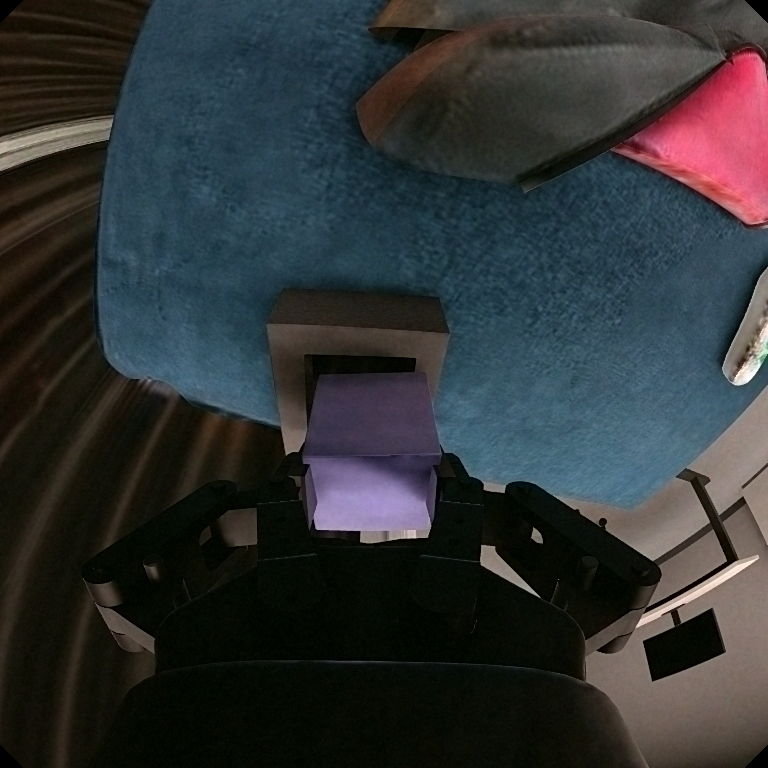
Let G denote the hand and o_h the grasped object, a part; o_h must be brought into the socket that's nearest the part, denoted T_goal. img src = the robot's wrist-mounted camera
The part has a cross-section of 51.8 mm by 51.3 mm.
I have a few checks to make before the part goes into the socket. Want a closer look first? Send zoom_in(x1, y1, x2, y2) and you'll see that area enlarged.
zoom_in(230, 310, 510, 590)
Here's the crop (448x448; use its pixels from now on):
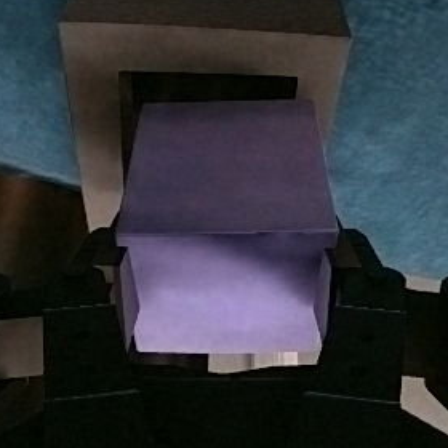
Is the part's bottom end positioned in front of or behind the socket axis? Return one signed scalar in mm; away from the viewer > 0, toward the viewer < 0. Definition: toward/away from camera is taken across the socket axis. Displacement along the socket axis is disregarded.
3.3
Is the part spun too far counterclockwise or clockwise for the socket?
Counterclockwise
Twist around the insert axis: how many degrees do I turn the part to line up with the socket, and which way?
4°, clockwise
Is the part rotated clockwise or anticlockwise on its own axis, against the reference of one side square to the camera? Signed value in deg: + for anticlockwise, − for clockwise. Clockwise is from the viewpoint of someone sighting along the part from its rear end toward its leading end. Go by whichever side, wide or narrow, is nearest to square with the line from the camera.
2
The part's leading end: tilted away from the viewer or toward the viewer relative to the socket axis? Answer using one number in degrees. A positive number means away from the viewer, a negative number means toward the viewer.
5
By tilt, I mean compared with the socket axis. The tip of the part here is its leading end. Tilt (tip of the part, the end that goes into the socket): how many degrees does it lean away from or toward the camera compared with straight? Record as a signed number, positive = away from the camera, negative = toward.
5°
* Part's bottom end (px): (226, 166)
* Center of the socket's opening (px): (202, 140)
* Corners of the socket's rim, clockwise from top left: (114, 67), (298, 77), (276, 200), (124, 192)
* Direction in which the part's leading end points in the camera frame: [-0.01, -0.59, 0.81]
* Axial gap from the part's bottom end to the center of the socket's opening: 8.2 mm
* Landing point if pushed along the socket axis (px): (227, 148)
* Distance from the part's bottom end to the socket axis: 8.6 mm
